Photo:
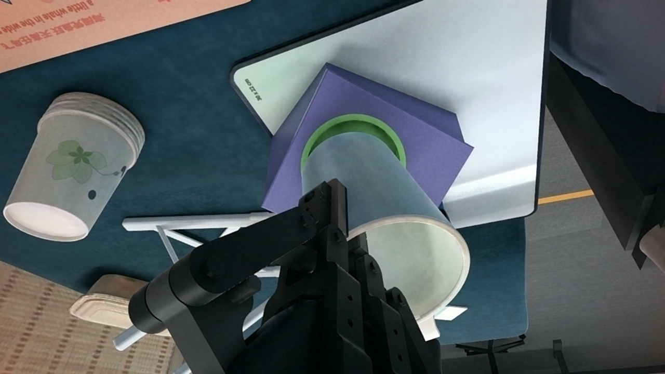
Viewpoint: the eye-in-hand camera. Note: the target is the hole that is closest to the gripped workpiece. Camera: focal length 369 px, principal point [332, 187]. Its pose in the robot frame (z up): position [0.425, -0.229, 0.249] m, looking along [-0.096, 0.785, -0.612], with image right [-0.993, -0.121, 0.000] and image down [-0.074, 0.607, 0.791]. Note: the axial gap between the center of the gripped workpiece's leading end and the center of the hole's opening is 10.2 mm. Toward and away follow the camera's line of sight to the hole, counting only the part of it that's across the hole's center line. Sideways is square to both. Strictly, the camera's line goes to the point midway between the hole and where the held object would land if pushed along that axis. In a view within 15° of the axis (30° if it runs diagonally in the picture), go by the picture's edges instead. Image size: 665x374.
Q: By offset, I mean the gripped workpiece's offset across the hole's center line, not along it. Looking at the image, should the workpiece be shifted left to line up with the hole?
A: No
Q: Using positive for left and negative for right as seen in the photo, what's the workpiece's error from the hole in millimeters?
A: +5.2 mm
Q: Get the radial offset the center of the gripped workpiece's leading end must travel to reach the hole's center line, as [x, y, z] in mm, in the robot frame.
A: [-4.6, -2.1, -1.5]
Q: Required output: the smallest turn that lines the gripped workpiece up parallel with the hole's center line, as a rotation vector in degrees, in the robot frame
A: [16, 6, 4]
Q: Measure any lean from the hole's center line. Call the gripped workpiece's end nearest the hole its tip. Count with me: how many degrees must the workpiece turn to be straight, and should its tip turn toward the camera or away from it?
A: 17 degrees, away from the camera.
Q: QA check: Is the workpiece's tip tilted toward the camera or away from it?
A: The tip is tilted 17° toward the camera.
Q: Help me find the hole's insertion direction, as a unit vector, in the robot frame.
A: [0.00, 0.59, -0.81]
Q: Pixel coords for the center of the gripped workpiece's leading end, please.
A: [348, 174]
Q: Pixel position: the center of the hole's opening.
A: [353, 167]
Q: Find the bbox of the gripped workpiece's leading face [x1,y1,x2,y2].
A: [302, 131, 393, 211]
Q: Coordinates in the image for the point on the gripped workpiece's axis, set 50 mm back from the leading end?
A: [366, 218]
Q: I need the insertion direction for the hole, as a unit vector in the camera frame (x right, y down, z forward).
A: [-0.07, -0.28, 0.96]
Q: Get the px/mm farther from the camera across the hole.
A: 1.3
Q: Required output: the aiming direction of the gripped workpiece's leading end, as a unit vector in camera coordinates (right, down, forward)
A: [-0.16, -0.54, 0.82]
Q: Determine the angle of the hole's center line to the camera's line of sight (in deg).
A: 15°
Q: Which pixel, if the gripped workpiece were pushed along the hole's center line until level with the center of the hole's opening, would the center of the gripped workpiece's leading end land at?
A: [347, 170]
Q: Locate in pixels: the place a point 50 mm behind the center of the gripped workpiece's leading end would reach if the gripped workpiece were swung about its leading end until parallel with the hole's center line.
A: [358, 196]
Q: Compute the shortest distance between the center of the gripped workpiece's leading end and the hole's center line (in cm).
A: 0.52 cm
